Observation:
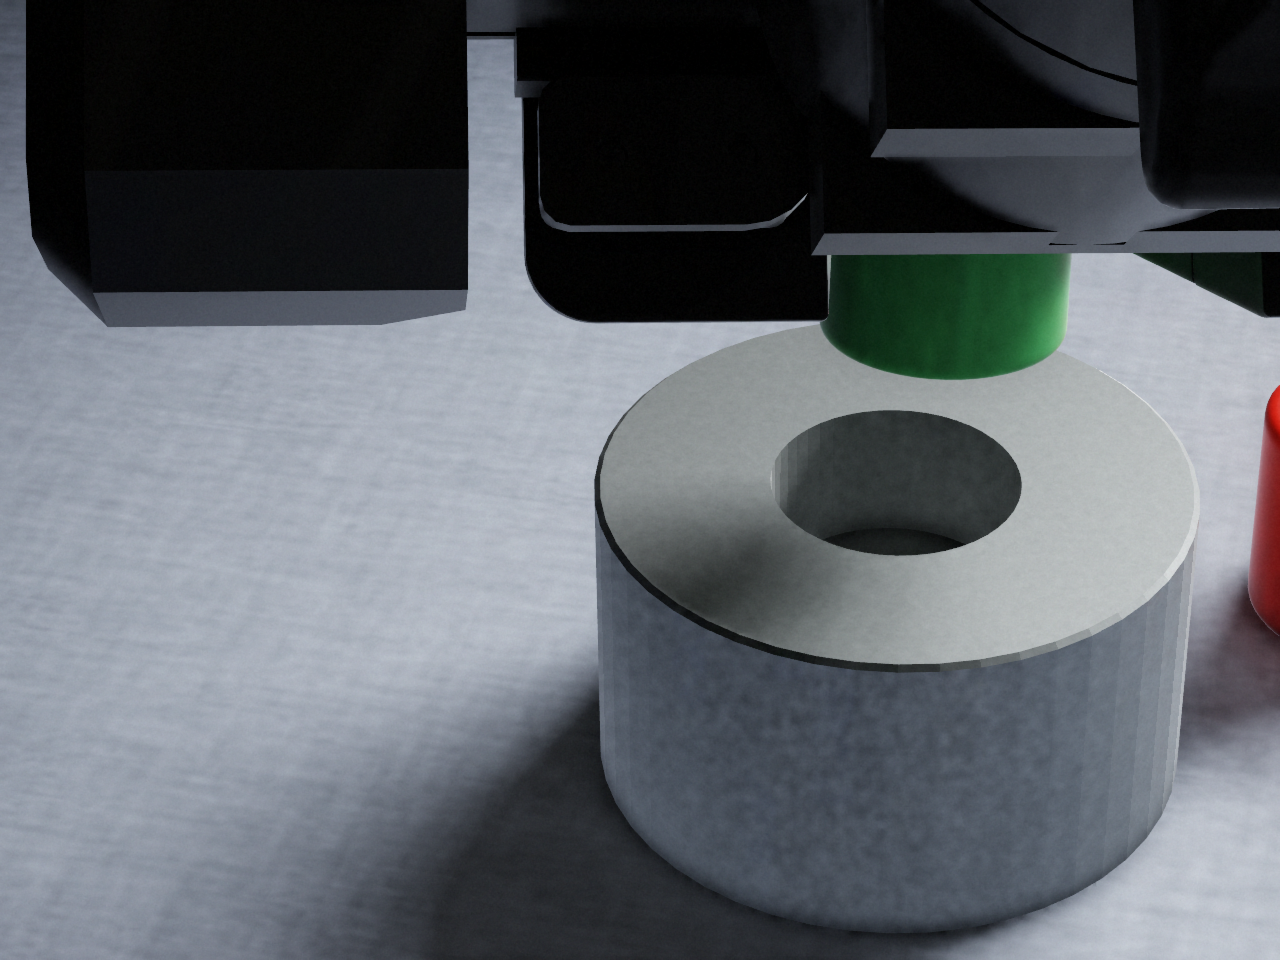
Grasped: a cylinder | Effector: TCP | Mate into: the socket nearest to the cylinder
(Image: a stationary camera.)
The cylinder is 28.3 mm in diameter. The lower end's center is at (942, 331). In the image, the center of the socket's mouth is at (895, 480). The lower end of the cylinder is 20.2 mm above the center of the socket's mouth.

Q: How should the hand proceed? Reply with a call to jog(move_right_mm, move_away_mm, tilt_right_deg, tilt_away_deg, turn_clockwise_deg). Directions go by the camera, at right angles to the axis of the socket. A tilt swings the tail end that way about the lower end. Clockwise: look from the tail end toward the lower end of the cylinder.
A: jog(-4.7, -1.4, 0, -9, 0)
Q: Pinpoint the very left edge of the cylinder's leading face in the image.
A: (818, 326)
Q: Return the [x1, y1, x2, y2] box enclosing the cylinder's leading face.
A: [818, 282, 1066, 384]
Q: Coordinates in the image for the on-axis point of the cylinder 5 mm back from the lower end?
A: (944, 292)
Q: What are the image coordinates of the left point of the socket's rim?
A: (770, 476)
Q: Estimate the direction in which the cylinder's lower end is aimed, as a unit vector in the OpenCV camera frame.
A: [-0.01, 0.89, 0.45]
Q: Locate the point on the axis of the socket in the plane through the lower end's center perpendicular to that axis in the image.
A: (900, 337)
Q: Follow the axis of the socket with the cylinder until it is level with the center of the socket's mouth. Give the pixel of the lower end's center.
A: (936, 475)
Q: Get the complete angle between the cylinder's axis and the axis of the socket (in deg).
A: 9°
